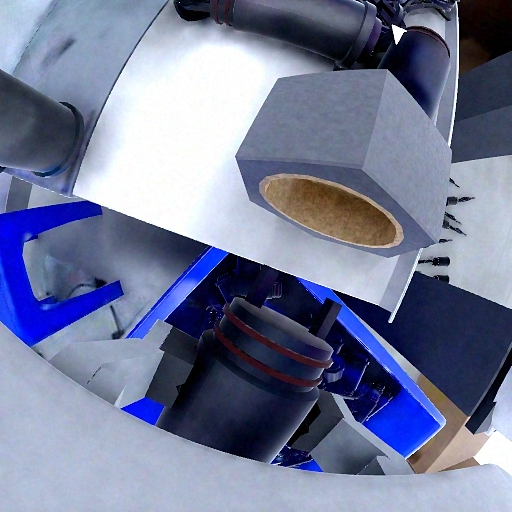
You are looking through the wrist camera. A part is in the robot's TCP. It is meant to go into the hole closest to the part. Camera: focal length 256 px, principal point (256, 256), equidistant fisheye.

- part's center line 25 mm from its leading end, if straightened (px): (271, 359)
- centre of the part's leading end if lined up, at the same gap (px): (303, 283)
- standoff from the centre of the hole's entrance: 20 mm
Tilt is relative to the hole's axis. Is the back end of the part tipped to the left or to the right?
left
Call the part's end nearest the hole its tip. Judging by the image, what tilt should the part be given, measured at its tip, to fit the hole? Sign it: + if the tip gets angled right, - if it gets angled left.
-5.2°
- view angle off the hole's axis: 71.1 degrees
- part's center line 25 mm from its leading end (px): (264, 356)
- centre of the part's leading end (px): (304, 285)
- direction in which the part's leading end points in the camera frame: [0.47, -0.88, 0.06]
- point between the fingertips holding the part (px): (245, 377)
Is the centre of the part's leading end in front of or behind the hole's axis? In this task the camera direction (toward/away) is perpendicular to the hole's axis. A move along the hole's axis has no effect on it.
behind
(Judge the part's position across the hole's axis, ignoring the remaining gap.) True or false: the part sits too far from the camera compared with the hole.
True
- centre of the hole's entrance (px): (329, 216)
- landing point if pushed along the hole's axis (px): (327, 224)
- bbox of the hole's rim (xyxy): [264, 178, 396, 245]
